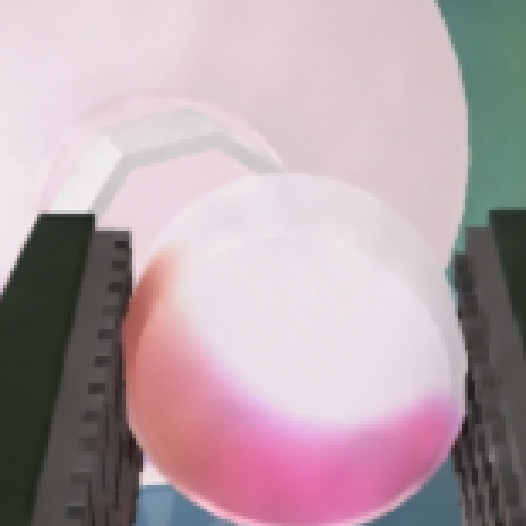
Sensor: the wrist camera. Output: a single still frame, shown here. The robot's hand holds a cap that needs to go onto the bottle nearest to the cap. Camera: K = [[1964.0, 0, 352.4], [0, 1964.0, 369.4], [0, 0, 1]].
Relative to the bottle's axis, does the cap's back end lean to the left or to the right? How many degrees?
14 degrees left

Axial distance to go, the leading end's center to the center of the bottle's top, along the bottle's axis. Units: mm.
8.4 mm

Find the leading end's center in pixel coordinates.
(294, 326)

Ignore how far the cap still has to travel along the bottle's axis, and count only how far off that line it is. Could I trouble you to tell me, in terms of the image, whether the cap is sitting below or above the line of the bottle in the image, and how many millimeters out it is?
Below, 4.3 mm

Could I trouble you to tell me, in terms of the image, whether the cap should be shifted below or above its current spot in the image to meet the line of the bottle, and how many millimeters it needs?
Above, 4.3 mm

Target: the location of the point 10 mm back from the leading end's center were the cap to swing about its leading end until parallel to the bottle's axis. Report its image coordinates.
(325, 361)

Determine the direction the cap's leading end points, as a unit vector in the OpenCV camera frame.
[-0.03, -0.30, 0.95]

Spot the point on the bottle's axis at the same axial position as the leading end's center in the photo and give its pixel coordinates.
(217, 283)

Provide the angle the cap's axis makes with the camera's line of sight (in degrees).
16

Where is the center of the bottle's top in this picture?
(197, 258)

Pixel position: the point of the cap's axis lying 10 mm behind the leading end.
(294, 361)

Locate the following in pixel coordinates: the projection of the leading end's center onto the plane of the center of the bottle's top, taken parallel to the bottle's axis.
(271, 299)
